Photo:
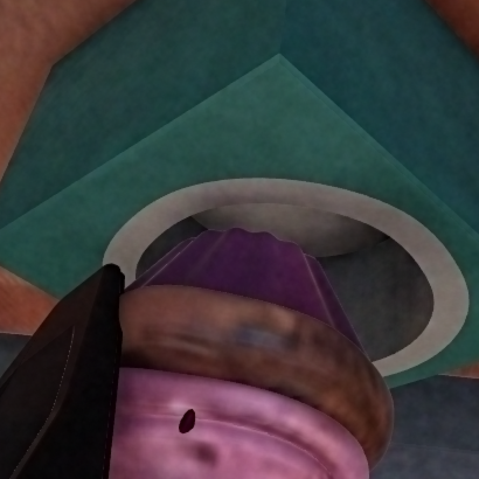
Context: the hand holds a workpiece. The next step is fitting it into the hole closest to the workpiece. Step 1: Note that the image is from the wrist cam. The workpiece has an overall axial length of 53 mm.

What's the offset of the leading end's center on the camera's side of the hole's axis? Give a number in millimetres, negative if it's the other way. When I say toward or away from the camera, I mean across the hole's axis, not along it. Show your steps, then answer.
Leading end at (250, 270), hole at (283, 298)
Gap along the axis ≈ 3.7 mm
Pushed straight in, it lands at (252, 252)
Its miss has a component of 40.9 px closer to the camera
Scale that way ≈ 3.01 px/mm
Offset = 40.9 / 3.01 = 13.6 mm
So: 13.6
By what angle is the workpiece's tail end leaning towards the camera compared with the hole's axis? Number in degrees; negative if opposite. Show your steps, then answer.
Leading end at (250, 270)
30 mm back along its center line: (217, 438)
If it were straight, that would be at (227, 439)
The difference has a component of 0.5 px farther from the camera
At about 2.74 px/mm, that's 0.5 / 2.74 = 0.2 mm
Its tail end leans asin(0.2 / 30) = 0° that way
So: 0
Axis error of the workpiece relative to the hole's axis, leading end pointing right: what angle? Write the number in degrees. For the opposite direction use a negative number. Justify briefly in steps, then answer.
Leading end at (250, 270)
30 mm back along its center line: (217, 438)
If it were straight, that would be at (227, 439)
The difference has a component of 10.3 px left
At about 6.67 px/mm, that's 10.3 / 6.67 = 1.5 mm
Its tail end leans asin(1.5 / 30) = 3° that way, so its leading end points right
So: 3
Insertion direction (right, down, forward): [0.10, -0.69, 0.71]
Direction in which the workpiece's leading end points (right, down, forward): [0.16, -0.69, 0.71]
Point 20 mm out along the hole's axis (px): (273, 397)
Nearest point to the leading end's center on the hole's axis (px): (281, 315)
